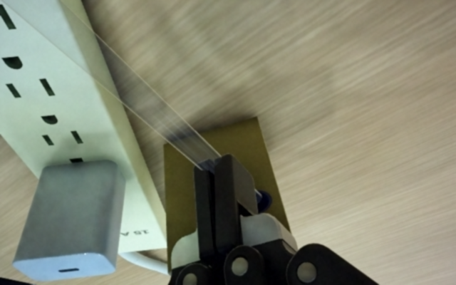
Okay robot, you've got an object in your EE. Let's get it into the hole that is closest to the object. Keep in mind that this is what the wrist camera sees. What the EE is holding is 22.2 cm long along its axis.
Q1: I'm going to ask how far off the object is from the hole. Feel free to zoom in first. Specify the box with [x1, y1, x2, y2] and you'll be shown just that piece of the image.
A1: [200, 150, 300, 250]
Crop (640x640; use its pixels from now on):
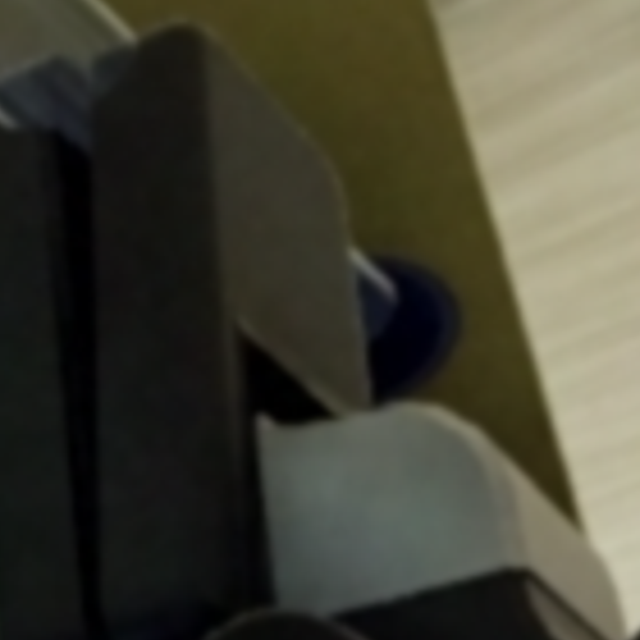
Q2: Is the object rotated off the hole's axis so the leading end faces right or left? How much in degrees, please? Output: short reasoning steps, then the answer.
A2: Leading end at (333, 319)
30 mm back along its center line: (117, 123)
If it were straight, that would be at (225, 74)
The difference has a component of 119.8 px left
At about 16.94 px/mm, that's 119.8 / 16.94 = 7.1 mm
Its back end leans asin(7.1 / 30) = 14° that way, so its leading end points right
Final answer: right, 14°
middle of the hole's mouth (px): (342, 334)
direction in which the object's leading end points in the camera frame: [0.48, 0.51, 0.72]
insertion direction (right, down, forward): [0.26, 0.61, 0.75]
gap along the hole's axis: 2.4 mm
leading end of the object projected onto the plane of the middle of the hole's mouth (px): (340, 336)
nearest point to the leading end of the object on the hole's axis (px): (335, 317)
